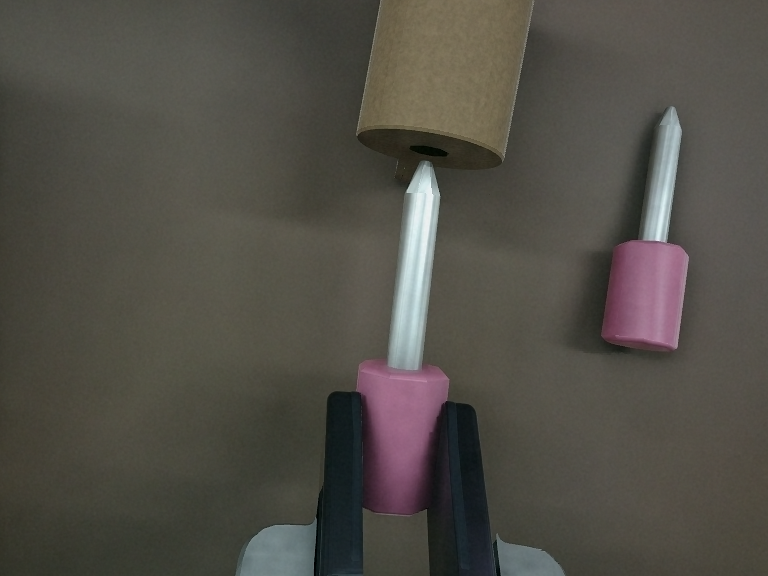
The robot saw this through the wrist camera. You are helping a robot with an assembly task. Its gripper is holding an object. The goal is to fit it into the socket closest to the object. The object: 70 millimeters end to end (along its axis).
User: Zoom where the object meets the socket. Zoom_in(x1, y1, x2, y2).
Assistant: zoom_in(310, 130, 520, 340)
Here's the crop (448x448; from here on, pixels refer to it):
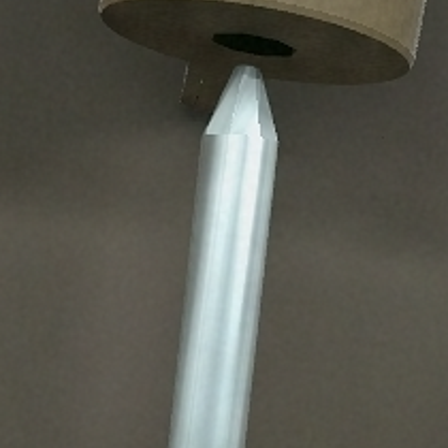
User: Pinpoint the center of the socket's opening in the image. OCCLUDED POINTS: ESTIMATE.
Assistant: (253, 45)
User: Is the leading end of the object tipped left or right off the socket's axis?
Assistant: left
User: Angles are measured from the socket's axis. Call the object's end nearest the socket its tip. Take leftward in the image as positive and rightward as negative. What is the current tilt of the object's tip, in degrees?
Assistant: 4°
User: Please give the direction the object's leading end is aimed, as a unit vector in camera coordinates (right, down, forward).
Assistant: [0.11, -0.99, -0.04]
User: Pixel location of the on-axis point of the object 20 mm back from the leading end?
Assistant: (224, 275)
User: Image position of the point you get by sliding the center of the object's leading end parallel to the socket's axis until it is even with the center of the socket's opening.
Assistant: (251, 43)
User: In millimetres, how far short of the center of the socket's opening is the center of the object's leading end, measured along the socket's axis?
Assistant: 2.2 mm
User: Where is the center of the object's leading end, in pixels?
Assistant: (247, 66)
